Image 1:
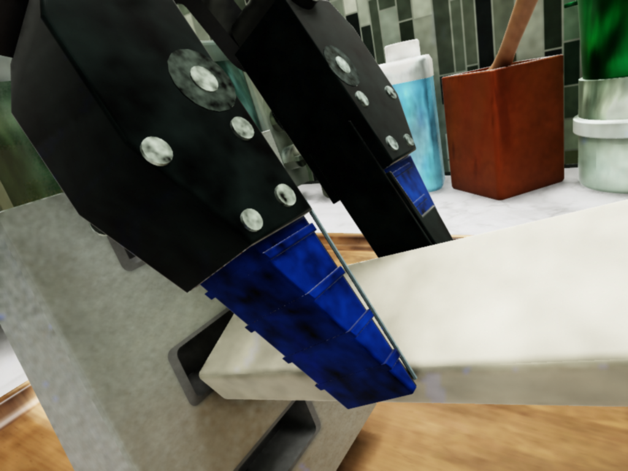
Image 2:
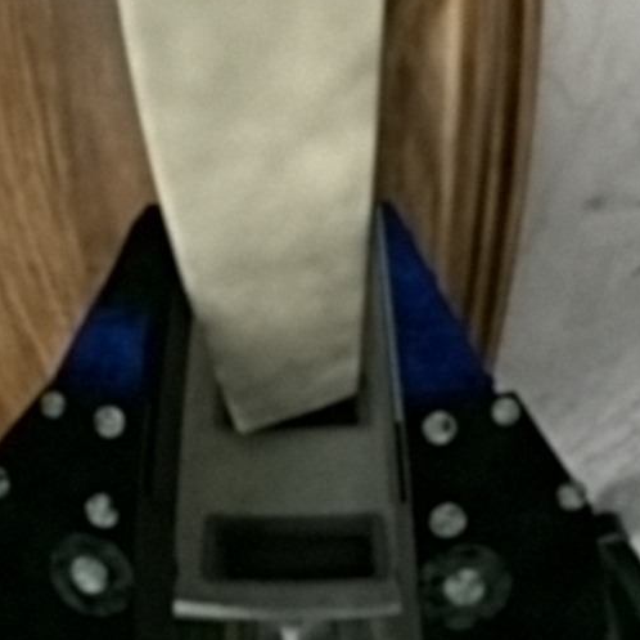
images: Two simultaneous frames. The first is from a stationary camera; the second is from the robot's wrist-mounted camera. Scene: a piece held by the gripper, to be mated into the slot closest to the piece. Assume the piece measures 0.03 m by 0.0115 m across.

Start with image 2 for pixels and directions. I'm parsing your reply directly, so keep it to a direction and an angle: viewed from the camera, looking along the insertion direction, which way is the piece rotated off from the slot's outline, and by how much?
counterclockwise 21°

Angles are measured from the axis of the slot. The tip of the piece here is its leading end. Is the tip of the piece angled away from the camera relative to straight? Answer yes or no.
yes

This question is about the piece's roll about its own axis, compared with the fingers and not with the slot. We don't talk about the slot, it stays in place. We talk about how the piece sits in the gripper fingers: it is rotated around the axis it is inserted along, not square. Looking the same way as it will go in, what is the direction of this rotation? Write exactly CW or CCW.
CCW
